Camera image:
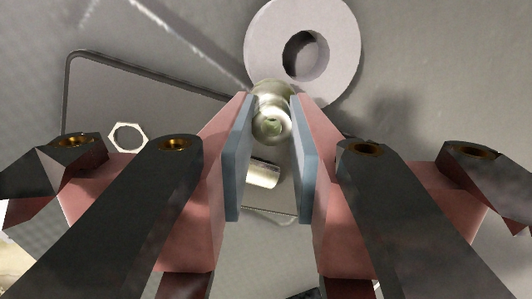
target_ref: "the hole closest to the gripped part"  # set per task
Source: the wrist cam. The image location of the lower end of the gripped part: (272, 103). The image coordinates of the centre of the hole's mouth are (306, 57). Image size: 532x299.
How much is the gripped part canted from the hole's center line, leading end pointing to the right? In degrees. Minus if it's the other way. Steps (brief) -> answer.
Leading end at (272, 103)
20 mm back along its center line: (272, 119)
If it were straight, that would be at (281, 116)
The difference has a component of 9.5 px to the left
At about 2.42 px/mm, that's 9.5 / 2.42 = 3.9 mm
Its tail end leans asin(3.9 / 20) = 11° that way, so its leading end points to the right
So: 11

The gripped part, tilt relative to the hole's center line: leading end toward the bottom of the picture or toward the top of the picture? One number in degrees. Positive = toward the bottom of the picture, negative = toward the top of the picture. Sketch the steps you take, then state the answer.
Leading end at (272, 103)
20 mm back along its center line: (272, 119)
If it were straight, that would be at (281, 116)
The difference has a component of 3.0 px toward the bottom of the picture
At about 2.34 px/mm, that's 3.0 / 2.34 = 1.3 mm
Its tail end leans asin(1.3 / 20) = 4° that way, so its leading end points toward the top of the picture
So: -4

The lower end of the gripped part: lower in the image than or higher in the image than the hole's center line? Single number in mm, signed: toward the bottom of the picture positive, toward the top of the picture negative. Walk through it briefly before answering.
Leading end at (272, 103), hole at (306, 57)
Gap along the axis ≈ 13.8 mm
Pushed straight in, it lands at (267, 95)
Its miss has a component of 37.5 px toward the bottom of the picture
Scale that way ≈ 1.99 px/mm
Offset = 37.5 / 1.99 = 18.8 mm
So: 18.8

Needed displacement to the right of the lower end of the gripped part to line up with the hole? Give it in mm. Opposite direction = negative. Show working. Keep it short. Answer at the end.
Leading end at (272, 103), hole at (306, 57)
Gap along the axis ≈ 13.8 mm
Pushed straight in, it lands at (267, 95)
Its miss has a component of 37.7 px to the left
Scale that way ≈ 1.89 px/mm
Offset = 37.7 / 1.89 = 19.9 mm
So: 19.9

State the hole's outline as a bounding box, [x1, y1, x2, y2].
[282, 29, 329, 82]

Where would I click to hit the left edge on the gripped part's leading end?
(246, 102)

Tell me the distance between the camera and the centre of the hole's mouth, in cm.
13.5 cm

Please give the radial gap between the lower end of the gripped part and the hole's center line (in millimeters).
27.4 mm
